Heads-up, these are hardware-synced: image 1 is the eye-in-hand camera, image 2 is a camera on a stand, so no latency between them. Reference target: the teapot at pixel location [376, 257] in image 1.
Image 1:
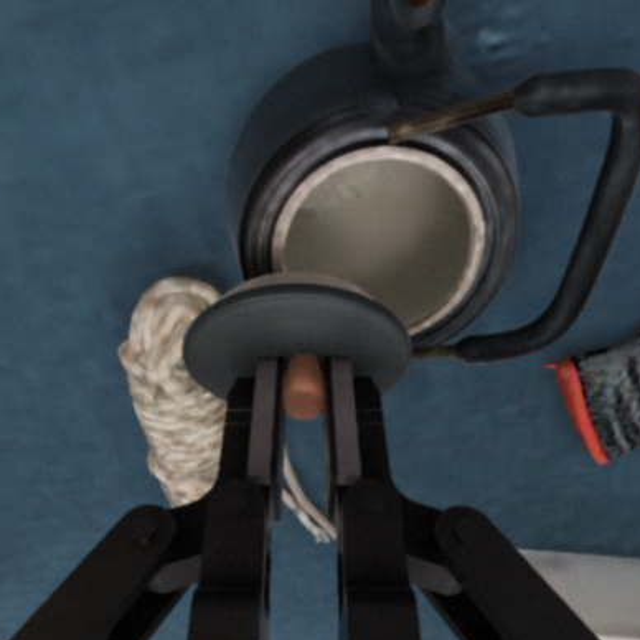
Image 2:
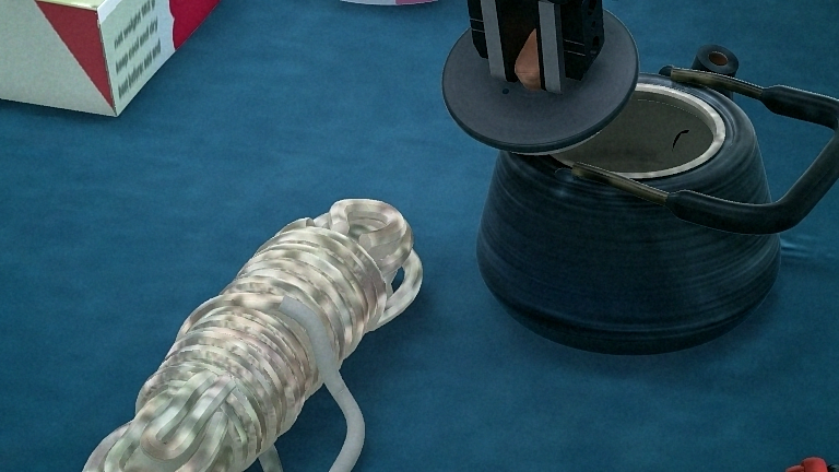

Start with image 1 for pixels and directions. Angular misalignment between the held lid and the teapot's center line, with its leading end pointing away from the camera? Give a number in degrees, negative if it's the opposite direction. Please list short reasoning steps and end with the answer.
Leading end at [297, 327]
20 mm back along its center line: [296, 390]
If it were straight, that would be at [296, 371]
The difference has a component of 22.1 px farther from the camera
At about 3.03 px/mm, that's 22.1 / 3.03 = 7.3 mm
Its back end leans asin(7.3 / 20) = 21° that way, so its leading end points closer to the camera
Final answer: -21
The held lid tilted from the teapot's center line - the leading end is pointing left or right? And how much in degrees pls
3 degrees right
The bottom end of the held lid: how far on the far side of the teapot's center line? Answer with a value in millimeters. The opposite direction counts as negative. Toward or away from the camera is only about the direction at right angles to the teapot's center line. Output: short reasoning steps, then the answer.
Image 1: leading end at [297, 327], teapot at [376, 257]
Image 2: leading end at [545, 96], teapot at [630, 128]
Let g be the gap along the axis, d the offset away from image 1's camera, and s the offset to the right in image 1
s ≈ -24.1 mm
In image 1 it looks 13.0 mm out along the axis: 0.46 g + 0.88 d + 0.14 s = 13.0
In image 2 it looks 9.5 mm out along the axis: 0.86 g - 0.48 d - 0.14 s = 9.5
Solving: g = 13.6 mm, d = 11.5 mm
Final answer: +11.5
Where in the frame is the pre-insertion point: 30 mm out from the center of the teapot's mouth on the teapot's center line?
[389, 314]
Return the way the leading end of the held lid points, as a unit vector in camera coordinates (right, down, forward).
[0.01, -0.88, 0.47]
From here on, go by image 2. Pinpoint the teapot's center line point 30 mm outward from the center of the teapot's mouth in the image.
[632, 44]
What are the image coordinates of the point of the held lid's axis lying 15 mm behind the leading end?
[537, 64]
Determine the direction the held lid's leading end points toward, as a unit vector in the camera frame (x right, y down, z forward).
[0.18, 0.61, 0.77]
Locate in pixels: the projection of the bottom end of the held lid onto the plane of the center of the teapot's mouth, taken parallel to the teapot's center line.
[545, 133]
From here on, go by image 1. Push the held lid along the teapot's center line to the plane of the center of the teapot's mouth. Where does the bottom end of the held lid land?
[297, 302]
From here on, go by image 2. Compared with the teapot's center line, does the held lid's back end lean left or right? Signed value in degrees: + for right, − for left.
-9
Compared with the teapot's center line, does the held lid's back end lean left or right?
left
